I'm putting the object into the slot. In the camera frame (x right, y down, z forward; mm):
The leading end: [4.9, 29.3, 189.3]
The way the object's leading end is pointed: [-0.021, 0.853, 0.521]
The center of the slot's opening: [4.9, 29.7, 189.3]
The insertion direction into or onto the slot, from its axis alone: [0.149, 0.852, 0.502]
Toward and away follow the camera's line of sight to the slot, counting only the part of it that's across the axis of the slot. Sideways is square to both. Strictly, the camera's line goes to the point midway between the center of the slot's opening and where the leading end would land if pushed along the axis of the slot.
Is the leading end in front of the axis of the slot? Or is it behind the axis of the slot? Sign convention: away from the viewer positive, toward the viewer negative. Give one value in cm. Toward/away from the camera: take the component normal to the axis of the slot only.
0.02
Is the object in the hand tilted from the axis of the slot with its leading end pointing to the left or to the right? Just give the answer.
left
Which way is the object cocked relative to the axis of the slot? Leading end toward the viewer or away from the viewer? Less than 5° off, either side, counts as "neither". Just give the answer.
neither
